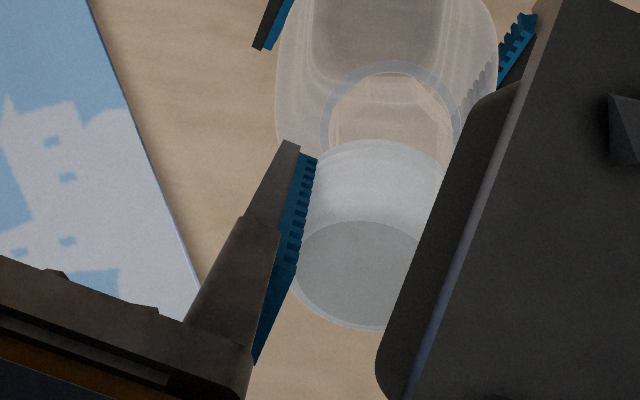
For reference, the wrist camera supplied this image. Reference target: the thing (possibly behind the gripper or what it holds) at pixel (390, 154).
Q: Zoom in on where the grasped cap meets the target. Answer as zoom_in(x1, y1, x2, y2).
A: zoom_in(250, 40, 530, 320)
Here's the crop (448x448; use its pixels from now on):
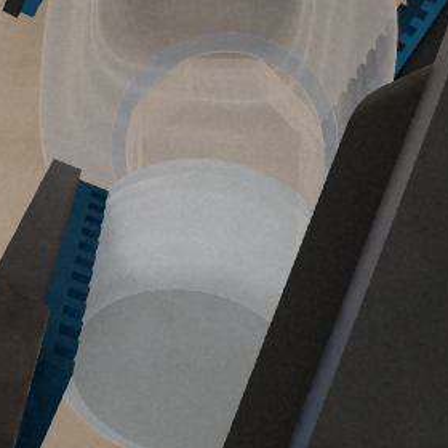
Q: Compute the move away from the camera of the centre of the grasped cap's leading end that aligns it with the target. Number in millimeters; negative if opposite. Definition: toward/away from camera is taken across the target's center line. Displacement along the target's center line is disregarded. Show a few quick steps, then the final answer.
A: Leading end at (207, 256), target at (225, 183)
Gap along the axis ≈ 10.5 mm
Pushed straight on, it lands at (205, 228)
Its miss has a component of 42.7 px away from the camera
Scale that way ≈ 7.17 px/mm
Offset = 42.7 / 7.17 = 6.0 mm
=> -6.0
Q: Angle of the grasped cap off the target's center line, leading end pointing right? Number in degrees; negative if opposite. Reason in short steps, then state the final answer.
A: Leading end at (207, 256)
20 mm back along its center line: (187, 367)
If it were straight, that would be at (211, 322)
The difference has a component of 27.9 px left
At about 9.01 px/mm, that's 27.9 / 9.01 = 3.1 mm
Its rear end leans asin(3.1 / 20) = 9° that way, so its leading end points right
=> 9
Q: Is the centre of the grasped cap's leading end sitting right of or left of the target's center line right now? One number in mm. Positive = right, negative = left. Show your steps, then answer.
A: Leading end at (207, 256), target at (225, 183)
Gap along the axis ≈ 10.5 mm
Pushed straight on, it lands at (205, 228)
Its miss has a component of 23.3 px left
Scale that way ≈ 7.6 px/mm
Offset = 23.3 / 7.6 = 3.1 mm
=> -3.1
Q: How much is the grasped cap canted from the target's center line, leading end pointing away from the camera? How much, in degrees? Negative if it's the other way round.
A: -17
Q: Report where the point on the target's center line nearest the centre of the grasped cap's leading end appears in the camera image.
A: (228, 209)
